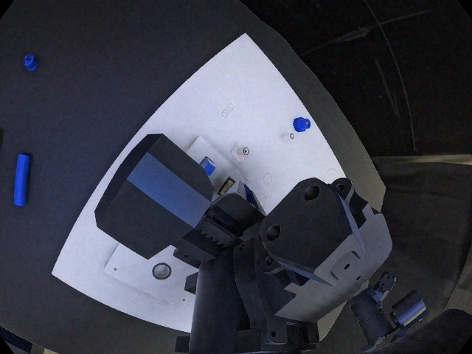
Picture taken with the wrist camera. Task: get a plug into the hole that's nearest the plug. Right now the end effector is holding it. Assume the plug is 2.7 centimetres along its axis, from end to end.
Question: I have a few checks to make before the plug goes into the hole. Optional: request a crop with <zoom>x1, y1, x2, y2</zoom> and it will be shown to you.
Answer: <zoom>200, 150, 300, 250</zoom>
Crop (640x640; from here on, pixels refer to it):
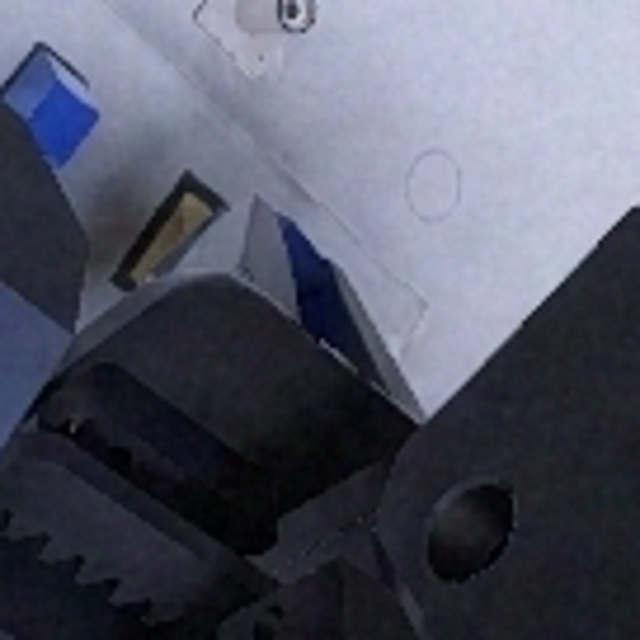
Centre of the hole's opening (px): (177, 249)
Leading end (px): (199, 255)
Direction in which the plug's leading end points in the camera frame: [-0.38, -0.17, 0.91]
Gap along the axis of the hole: 10.5 mm
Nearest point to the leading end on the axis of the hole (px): (207, 257)
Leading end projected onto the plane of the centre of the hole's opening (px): (169, 247)
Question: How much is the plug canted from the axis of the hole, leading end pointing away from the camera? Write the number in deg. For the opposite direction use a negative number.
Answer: 6
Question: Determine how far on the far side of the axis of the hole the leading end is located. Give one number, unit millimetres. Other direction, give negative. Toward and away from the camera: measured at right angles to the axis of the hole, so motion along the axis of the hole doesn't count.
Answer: -1.6
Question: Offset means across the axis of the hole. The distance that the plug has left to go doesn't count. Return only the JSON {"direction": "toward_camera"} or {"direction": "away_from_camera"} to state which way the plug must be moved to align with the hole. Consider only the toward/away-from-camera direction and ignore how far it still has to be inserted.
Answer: {"direction": "away_from_camera"}
